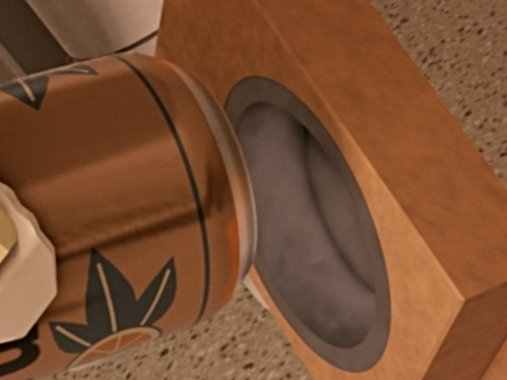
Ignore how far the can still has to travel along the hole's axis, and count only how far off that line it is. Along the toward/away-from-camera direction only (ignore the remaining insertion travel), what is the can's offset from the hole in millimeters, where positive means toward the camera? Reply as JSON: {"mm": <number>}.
{"mm": 22}
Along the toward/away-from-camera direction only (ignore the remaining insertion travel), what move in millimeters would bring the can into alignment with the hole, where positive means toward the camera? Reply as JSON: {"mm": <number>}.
{"mm": -22}
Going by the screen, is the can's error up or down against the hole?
The error is up on the screen.
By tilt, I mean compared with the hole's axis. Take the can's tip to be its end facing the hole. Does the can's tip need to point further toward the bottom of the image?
No
